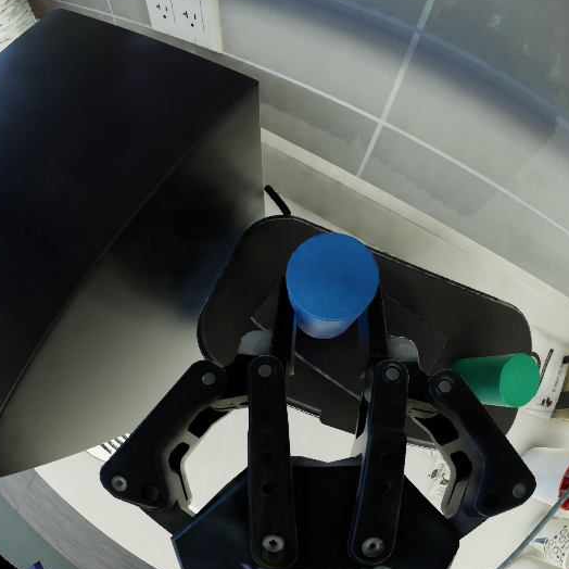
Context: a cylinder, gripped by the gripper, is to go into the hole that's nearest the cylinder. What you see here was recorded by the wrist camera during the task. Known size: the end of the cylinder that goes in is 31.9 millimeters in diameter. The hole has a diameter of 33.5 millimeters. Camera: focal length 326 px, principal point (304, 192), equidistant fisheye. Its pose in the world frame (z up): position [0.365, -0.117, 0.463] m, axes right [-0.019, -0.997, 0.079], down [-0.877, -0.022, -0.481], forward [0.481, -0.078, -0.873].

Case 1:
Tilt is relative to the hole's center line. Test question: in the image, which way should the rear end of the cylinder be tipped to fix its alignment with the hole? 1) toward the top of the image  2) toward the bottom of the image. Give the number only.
2
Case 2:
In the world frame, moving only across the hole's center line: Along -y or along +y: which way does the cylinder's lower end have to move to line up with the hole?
+y
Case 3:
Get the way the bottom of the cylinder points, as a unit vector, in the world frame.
[-0.03, -0.09, -1.00]
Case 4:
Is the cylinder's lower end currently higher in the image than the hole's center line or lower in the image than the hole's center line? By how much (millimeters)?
Lower, 0.6 mm
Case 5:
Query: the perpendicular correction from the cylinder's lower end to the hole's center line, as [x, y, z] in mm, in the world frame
[0.6, 2.3, 0.0]
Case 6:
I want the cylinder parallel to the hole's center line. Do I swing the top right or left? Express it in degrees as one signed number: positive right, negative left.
5
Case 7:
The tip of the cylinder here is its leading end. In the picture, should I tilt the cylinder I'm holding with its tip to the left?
Yes
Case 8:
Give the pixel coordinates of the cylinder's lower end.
(324, 308)
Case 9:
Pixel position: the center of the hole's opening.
(317, 309)
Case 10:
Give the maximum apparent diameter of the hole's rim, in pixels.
63 px
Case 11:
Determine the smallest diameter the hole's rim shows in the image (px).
61 px
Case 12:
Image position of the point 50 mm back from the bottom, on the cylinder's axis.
(330, 284)
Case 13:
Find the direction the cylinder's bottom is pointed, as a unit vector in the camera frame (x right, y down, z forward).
[0.01, 0.51, 0.86]
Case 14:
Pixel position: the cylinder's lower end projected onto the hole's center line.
(319, 307)
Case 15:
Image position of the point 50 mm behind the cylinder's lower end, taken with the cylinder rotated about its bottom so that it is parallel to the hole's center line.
(343, 288)
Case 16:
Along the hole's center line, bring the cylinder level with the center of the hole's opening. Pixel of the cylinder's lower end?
(322, 310)
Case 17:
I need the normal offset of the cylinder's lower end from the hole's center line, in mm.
2.4 mm
